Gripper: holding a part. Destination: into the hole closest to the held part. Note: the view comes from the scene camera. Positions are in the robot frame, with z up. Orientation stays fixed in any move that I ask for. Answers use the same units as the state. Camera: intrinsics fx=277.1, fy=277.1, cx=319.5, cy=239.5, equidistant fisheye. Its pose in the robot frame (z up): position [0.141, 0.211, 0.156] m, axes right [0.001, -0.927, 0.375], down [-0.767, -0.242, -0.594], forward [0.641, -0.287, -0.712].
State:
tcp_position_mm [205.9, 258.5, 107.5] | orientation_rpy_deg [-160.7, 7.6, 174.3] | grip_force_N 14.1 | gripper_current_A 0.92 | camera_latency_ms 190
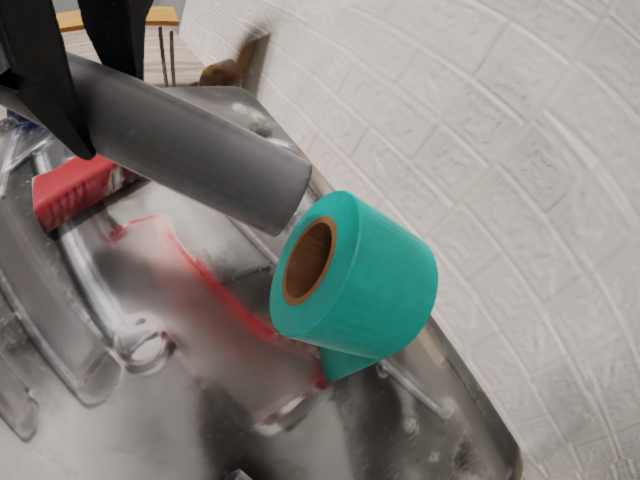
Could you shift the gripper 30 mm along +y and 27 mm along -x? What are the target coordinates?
[178.9, 288.5, 107.5]
